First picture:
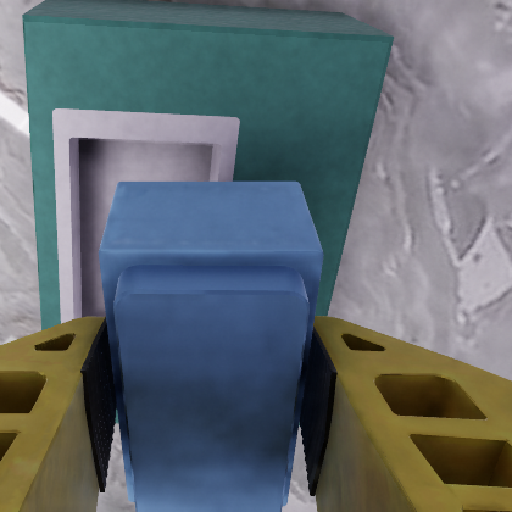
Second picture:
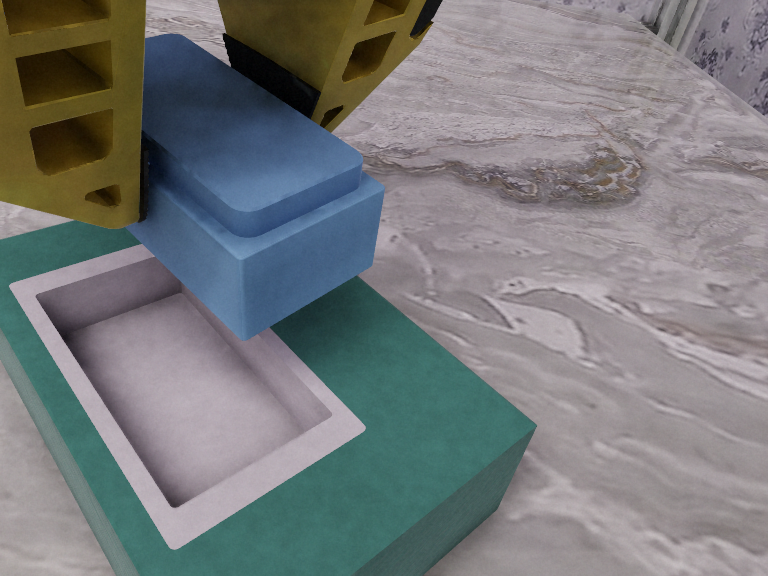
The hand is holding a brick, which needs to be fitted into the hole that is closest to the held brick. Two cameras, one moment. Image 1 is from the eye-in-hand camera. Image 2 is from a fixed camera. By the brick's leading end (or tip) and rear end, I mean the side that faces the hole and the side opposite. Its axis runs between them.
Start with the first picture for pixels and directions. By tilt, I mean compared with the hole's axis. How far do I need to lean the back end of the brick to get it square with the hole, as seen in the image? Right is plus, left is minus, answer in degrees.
4.2°
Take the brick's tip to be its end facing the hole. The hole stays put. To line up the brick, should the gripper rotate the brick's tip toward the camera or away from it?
Rotate the tip 3.6° away from the camera.
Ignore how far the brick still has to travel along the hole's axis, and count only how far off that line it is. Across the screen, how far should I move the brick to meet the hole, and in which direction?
14 mm to the left
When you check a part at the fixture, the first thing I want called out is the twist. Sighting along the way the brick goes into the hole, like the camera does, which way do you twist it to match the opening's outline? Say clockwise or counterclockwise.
clockwise
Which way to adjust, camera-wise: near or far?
Far.
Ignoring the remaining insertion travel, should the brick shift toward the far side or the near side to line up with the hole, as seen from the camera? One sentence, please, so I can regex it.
It should shift toward the far side.
